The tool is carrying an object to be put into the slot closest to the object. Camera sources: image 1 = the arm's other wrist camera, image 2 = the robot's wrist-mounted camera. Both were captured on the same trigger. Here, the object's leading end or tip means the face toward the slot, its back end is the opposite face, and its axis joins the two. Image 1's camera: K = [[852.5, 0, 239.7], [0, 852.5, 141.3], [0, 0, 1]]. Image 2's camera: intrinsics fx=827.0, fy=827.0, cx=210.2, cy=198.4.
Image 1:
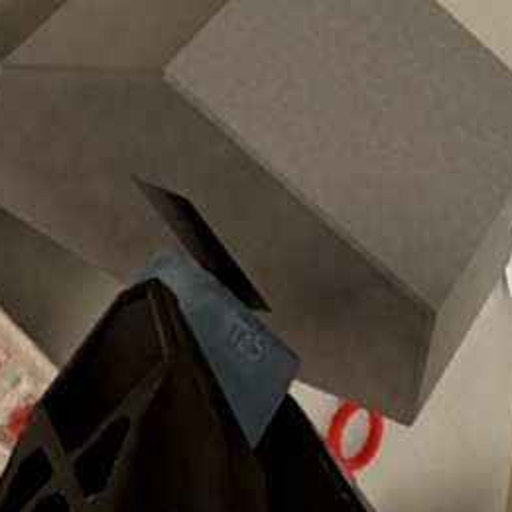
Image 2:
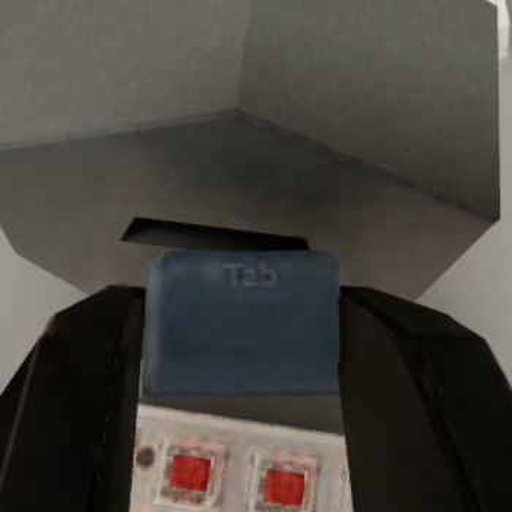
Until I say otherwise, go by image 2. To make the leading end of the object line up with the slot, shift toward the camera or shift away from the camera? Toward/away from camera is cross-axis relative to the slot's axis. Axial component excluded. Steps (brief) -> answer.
Image 2: leading end at (247, 253), slot at (218, 241)
Image 1: leading end at (243, 307), slot at (207, 251)
Let g be the gap along the axis, d the offset away from image 2's camera, and s the offset to the right in image 2
s ≈ 4.1 mm
In image 2 it looks 1.2 mm out along the axis: 0.94 g + 0.33 d - 0.01 s = 1.2
In image 1 it looks 8.5 mm across the axis (right is positive): -0.58 d + 0.81 s = 8.5
Solving: g = 4.5 mm, d = -8.9 mm
Answer: away
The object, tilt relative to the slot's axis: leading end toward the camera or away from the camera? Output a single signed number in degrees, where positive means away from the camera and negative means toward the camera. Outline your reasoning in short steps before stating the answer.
If it were straight, the object would be seen about 71° from end-on
It's seen about 75° from end-on
Its back end leans 75 - 71 = 4° away from the camera, so its leading end points toward the camera
Answer: -4
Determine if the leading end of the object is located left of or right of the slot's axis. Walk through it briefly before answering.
Leading end at (247, 253), slot at (218, 241)
Gap along the axis ≈ 4.4 mm
Pushed straight in, it lands at (250, 222)
Its miss has a component of 29.3 px right
Scale that way ≈ 7.11 px/mm
Offset = 29.3 / 7.11 = 4.1 mm
Answer: right
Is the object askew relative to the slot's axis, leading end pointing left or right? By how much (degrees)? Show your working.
Leading end at (247, 253)
10 mm back along its center line: (248, 328)
If it were straight, that would be at (238, 326)
The difference has a component of 10.3 px right
At about 7.74 px/mm, that's 10.3 / 7.74 = 1.3 mm
Its back end leans asin(1.3 / 10) = 7° that way, so its leading end points left
Answer: left, 7 degrees
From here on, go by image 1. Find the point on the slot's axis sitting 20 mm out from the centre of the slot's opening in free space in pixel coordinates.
(116, 363)
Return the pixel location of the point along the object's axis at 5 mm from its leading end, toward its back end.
(223, 338)
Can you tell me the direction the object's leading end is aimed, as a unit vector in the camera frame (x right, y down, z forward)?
[0.55, -0.77, 0.32]
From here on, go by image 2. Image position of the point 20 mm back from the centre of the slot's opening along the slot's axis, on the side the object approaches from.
(201, 378)
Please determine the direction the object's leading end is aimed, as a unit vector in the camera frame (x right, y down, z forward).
[-0.01, -0.95, 0.32]
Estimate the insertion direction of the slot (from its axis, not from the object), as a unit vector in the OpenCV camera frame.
[0.12, -0.92, 0.38]
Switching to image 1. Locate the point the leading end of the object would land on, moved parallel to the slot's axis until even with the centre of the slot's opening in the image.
(262, 282)
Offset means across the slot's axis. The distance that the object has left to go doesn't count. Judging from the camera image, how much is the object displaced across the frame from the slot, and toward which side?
8.7 mm toward the right
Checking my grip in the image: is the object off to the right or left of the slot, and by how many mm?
Right, 8.7 mm
